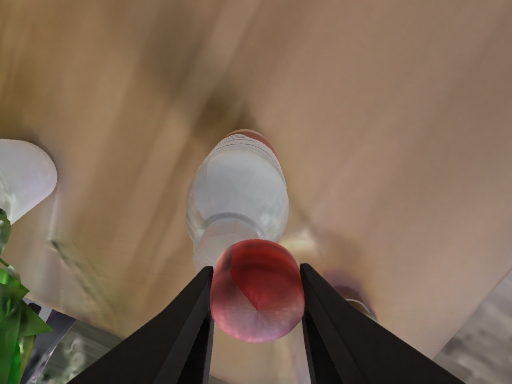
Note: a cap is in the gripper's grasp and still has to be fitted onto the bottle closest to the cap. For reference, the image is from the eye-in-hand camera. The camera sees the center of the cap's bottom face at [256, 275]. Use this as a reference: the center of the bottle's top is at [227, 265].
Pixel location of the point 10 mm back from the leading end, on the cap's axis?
[257, 294]
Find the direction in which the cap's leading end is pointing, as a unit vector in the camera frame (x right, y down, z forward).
[-0.02, -0.42, 0.91]
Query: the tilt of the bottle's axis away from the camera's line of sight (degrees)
31 degrees
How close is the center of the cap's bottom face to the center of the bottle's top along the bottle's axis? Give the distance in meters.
0.0044 m
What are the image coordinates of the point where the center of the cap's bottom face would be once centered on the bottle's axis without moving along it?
[226, 271]
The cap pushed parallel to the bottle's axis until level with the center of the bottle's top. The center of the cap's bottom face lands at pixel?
[256, 269]
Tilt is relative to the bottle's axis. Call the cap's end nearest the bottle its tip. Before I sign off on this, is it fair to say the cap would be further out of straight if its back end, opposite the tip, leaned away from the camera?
Yes
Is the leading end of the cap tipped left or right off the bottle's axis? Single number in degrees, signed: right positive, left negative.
-2
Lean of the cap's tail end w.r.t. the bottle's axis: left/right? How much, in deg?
Right, 2 degrees
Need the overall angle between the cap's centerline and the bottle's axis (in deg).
8 degrees
